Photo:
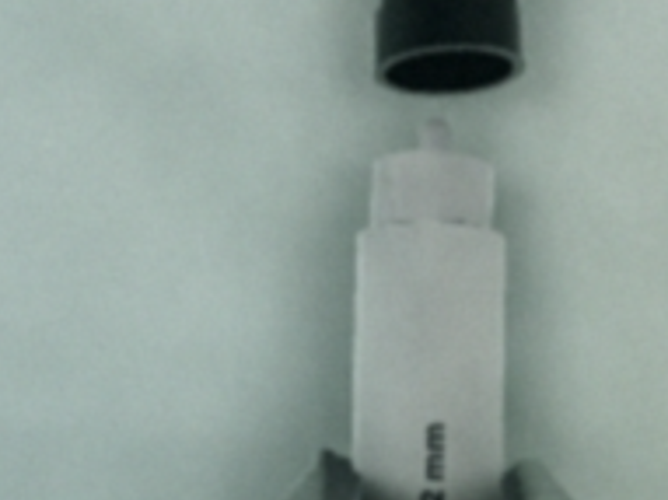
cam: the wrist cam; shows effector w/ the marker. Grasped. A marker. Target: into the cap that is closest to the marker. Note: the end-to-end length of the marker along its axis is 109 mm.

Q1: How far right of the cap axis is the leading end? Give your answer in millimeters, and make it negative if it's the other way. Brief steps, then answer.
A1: Leading end at (436, 119), cap at (449, 71)
Gap along the axis ≈ 5.2 mm
Pushed straight in, it lands at (433, 73)
Its miss has a component of 16.3 px left
Scale that way ≈ 9.24 px/mm
Offset = 16.3 / 9.24 = 1.8 mm
Answer: -1.8

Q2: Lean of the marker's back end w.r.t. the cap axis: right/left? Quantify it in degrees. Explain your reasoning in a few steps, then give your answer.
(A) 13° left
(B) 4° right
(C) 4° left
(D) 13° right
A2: Leading end at (436, 119)
30 mm back along its center line: (431, 397)
If it were straight, that would be at (452, 396)
The difference has a component of 21.1 px left
At about 9.58 px/mm, that's 21.1 / 9.58 = 2.2 mm
Its back end leans asin(2.2 / 30) = 4° that way, so its leading end points right
Answer: C
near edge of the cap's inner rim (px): (448, 49)
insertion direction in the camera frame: [-0.06, -0.99, 0.15]
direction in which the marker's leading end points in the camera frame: [0.02, -0.99, 0.16]
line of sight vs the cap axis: 71°
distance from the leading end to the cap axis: 1.8 mm
